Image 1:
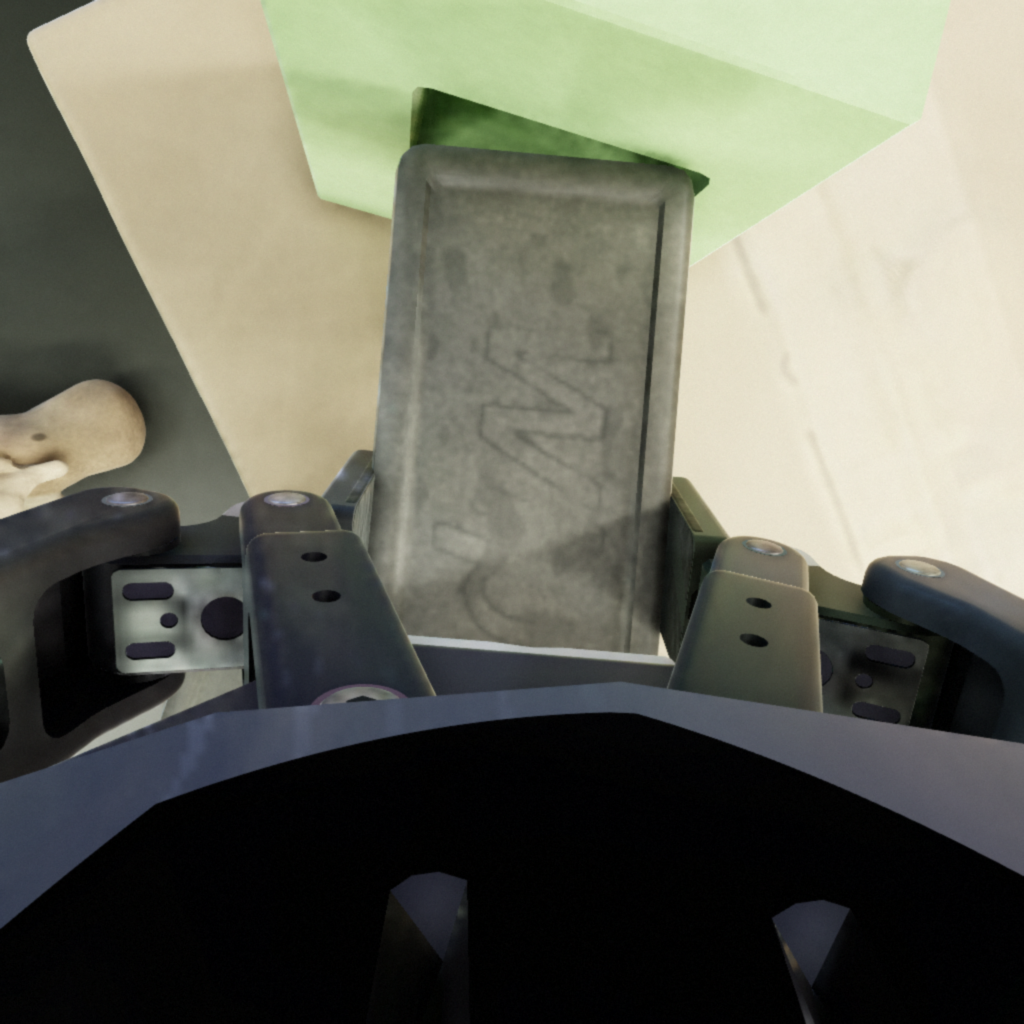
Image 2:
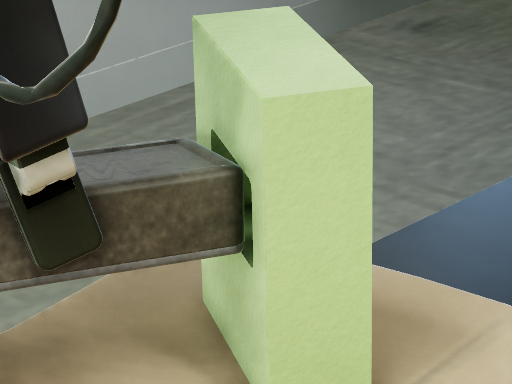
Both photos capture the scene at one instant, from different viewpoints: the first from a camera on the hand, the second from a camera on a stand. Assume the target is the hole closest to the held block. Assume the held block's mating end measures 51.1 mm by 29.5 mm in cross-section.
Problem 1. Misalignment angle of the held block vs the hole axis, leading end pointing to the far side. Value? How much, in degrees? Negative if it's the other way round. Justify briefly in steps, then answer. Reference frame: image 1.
If it were straight, the held block would be seen about 70° from end-on
It's seen about 68° from end-on
Its back end leans 70 - 68 = 2° to the near side, so its leading end points to the far side
Answer: 2

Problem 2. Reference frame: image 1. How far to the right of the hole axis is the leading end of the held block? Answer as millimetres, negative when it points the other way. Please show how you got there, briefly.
Leading end at (543, 183), hole at (551, 166)
Gap along the axis ≈ 4.1 mm
Pushed straight in, it lands at (549, 161)
Its miss has a component of 2.8 px left
Scale that way ≈ 5.42 px/mm
Offset = 2.8 / 5.42 = 0.5 mm
Answer: -0.5

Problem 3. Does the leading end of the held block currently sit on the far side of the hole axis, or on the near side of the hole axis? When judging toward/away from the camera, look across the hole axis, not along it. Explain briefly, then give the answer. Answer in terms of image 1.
Image 1: leading end at (543, 183), hole at (551, 166)
Image 2: leading end at (218, 192), hole at (231, 196)
Let g be the gap along the axis, d the offset away from image 1's camera, and s the offset to the right in image 1
s ≈ -0.5 mm
In image 1 it looks 3.1 mm out along the axis: 0.93 g + 0.37 d = 3.1
In image 2 it looks -1.9 mm across the axis (down is positive): 0.95 d + 0.3 s = -1.9
Solving: g = 4.1 mm, d = -1.8 mm
Answer: Near side

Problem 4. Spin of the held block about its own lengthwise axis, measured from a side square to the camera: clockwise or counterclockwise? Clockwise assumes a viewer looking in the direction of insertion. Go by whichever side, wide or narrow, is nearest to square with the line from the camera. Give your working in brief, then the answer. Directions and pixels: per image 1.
Across its leading end, its midline runs from (414, 171) to (671, 195)
Square to the camera, that would run from (415, 174) to (673, 193)
So it's rolled about 2° clockwise
Answer: Clockwise

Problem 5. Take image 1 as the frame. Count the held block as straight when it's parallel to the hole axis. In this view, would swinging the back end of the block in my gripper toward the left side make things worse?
No

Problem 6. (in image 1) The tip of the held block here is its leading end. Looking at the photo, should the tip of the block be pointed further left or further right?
It should be pointed further right.

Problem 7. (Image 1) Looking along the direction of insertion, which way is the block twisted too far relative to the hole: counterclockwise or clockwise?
counterclockwise

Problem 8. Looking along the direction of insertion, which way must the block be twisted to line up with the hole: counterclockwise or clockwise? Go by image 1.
clockwise

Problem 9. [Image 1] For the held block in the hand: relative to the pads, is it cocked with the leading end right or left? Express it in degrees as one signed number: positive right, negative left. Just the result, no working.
-1

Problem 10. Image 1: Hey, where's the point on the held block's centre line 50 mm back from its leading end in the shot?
(522, 455)

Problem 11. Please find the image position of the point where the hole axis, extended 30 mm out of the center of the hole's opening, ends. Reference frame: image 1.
(513, 324)

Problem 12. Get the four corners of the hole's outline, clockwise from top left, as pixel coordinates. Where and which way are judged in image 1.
(412, 82), (716, 178), (656, 230), (409, 156)

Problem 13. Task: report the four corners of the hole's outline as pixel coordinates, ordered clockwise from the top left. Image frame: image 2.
(210, 126), (251, 181), (253, 271), (213, 209)

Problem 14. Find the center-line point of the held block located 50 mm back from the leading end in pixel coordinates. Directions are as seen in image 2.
(76, 212)

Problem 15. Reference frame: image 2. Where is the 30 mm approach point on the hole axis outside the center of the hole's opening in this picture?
(144, 207)

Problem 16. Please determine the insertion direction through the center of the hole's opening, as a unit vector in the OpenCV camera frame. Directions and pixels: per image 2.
[0.96, -0.12, 0.24]

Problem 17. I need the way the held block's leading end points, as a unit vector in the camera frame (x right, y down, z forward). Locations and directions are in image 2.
[0.91, -0.13, 0.39]

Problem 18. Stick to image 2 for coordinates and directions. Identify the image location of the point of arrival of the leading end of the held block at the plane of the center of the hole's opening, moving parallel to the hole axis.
(230, 190)
